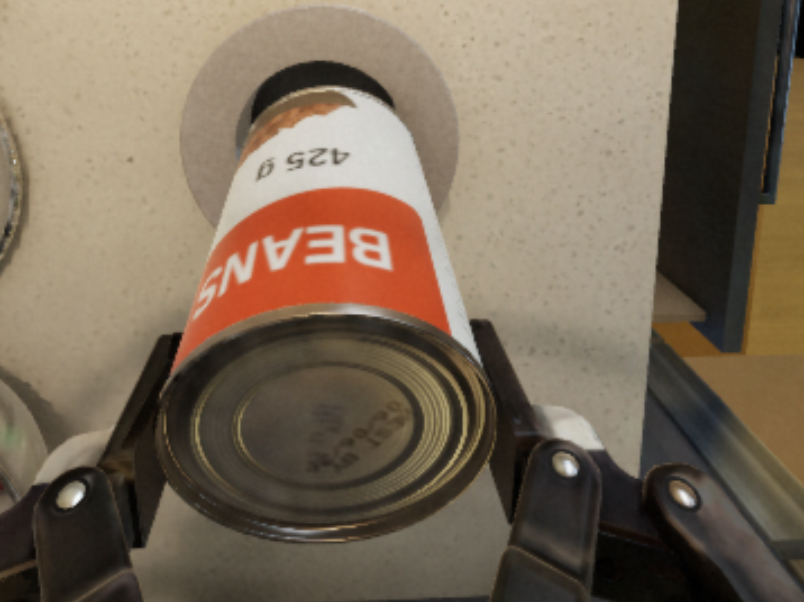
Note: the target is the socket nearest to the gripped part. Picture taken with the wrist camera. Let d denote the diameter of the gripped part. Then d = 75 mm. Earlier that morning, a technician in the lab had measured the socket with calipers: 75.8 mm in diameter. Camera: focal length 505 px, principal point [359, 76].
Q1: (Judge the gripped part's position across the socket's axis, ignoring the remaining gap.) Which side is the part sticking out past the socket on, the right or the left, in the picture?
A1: right

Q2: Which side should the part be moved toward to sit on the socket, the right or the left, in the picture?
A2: left

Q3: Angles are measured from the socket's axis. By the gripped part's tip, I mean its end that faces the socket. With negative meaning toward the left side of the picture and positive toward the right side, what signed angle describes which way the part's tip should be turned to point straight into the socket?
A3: +2°

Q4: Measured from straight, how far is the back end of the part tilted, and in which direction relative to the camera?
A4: 13°, away from the camera

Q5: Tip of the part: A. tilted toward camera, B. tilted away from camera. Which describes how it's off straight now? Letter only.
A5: A

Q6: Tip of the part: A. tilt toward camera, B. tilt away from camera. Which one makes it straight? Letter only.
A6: B

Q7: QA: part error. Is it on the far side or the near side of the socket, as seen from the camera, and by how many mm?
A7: Far side, 5.5 mm

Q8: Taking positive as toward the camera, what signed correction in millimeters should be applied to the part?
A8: +5.5 mm
